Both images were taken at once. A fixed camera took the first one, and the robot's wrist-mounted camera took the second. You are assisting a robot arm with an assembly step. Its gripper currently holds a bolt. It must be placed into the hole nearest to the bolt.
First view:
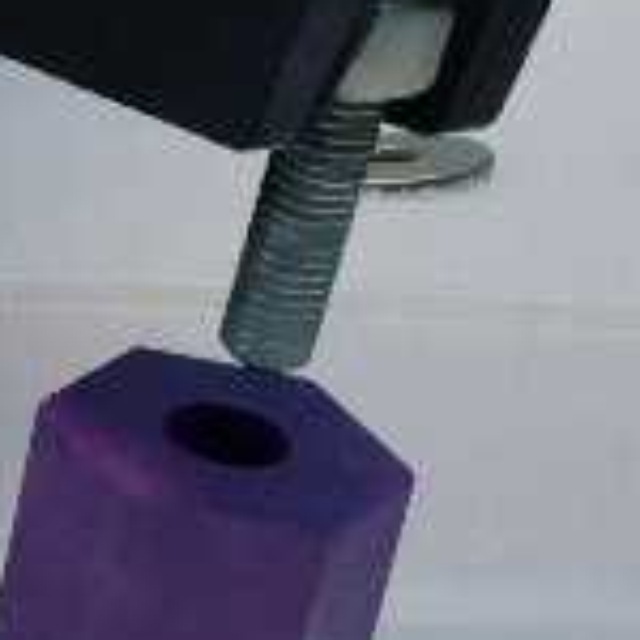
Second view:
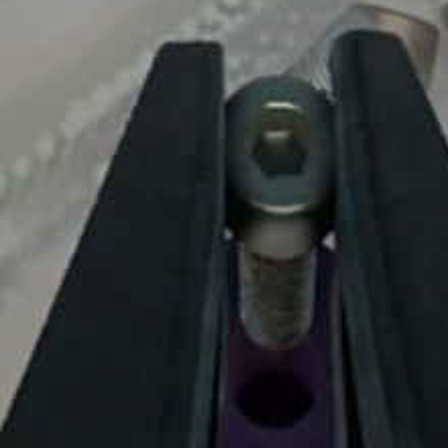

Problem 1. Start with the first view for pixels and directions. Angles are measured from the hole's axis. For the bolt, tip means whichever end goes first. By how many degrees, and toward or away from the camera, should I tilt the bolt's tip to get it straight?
4 degrees, toward the camera.
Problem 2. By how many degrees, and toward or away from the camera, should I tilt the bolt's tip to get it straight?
4 degrees, toward the camera.
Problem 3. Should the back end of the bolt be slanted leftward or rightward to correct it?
It should be slanted leftward.
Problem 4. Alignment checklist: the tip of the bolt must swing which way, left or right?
right
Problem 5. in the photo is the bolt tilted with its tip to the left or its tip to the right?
left
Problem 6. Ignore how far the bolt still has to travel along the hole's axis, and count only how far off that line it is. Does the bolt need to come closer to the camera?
No.
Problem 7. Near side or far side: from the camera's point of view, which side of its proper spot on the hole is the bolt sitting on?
Near side
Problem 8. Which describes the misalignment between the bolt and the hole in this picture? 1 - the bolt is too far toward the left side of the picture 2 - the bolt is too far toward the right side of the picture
2
